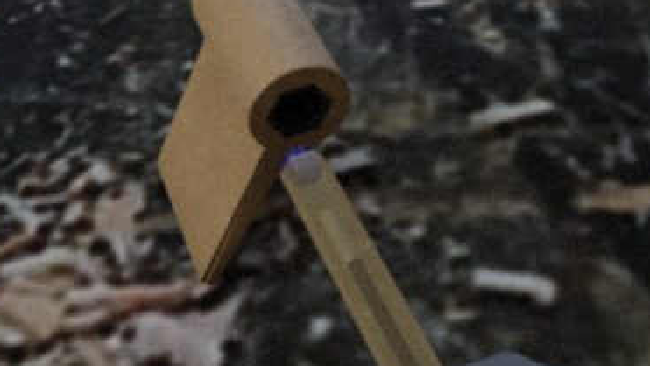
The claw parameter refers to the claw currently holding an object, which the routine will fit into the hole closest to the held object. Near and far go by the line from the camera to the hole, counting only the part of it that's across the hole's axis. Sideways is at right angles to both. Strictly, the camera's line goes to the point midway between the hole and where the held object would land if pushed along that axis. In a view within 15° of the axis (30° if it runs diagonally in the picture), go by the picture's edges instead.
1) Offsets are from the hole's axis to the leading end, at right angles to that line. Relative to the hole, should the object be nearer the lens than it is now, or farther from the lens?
Nearer
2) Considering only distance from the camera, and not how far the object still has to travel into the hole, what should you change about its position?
Move it closer to the camera
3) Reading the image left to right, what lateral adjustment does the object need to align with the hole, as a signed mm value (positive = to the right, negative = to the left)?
+3.7 mm
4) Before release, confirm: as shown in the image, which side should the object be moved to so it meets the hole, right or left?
Right
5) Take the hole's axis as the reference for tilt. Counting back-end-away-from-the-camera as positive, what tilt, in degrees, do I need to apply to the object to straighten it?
-8 degrees
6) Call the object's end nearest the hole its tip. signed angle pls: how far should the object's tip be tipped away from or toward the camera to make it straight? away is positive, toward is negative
+8°
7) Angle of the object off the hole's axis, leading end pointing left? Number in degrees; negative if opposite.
1
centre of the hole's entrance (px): [299, 111]
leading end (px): [297, 157]
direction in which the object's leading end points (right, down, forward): [-0.28, -0.75, 0.60]
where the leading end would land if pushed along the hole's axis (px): [283, 130]
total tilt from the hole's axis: 8°
